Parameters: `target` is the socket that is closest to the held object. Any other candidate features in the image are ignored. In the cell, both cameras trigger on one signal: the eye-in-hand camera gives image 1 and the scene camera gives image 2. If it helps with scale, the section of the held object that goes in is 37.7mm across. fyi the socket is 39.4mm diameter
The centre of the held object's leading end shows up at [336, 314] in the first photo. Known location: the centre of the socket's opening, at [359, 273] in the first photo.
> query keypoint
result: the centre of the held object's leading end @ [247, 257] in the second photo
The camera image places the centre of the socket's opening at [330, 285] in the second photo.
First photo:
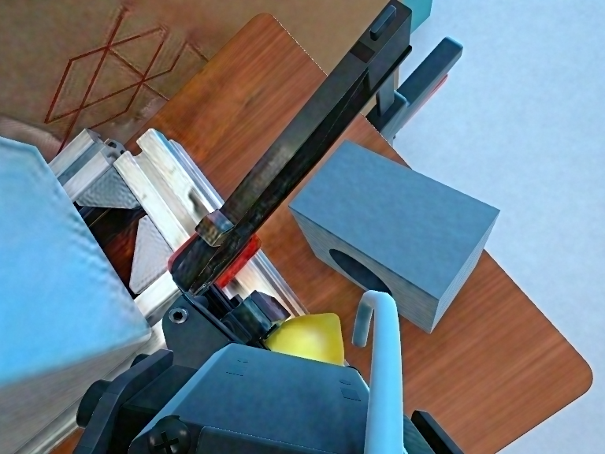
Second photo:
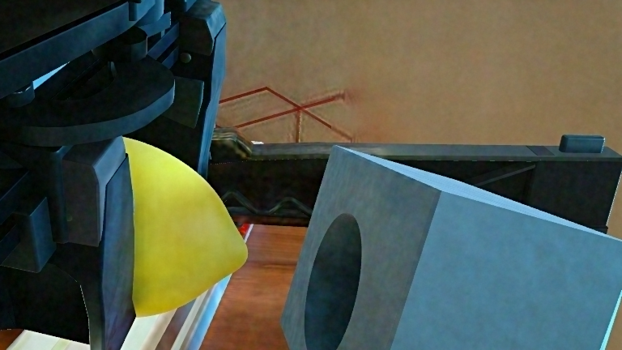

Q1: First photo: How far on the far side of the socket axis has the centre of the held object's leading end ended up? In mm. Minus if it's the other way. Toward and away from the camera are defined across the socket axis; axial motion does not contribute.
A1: -4.9
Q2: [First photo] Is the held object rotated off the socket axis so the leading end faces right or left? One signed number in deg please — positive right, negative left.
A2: 1
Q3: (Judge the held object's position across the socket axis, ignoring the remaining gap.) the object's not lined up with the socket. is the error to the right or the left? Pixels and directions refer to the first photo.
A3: to the right
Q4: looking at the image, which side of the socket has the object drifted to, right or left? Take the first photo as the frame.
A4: right
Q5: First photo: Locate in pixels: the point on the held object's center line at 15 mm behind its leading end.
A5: [317, 339]
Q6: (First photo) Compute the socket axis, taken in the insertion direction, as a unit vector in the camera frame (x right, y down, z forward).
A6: [0.63, -0.75, 0.22]
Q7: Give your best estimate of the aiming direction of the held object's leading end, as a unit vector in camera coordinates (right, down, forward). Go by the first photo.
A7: [0.64, -0.74, 0.22]
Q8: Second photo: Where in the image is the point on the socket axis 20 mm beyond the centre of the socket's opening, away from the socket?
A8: [257, 269]
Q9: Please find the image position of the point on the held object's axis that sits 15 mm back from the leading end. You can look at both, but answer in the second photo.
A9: [186, 242]
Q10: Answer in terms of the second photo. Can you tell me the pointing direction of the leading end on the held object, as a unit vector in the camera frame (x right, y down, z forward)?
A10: [0.94, 0.26, 0.24]
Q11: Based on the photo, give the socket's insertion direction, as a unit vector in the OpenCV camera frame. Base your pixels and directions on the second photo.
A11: [0.94, 0.25, 0.25]
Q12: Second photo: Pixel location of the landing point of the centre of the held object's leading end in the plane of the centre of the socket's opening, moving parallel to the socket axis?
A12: [338, 277]
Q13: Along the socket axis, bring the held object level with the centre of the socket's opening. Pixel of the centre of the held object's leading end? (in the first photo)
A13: [365, 275]
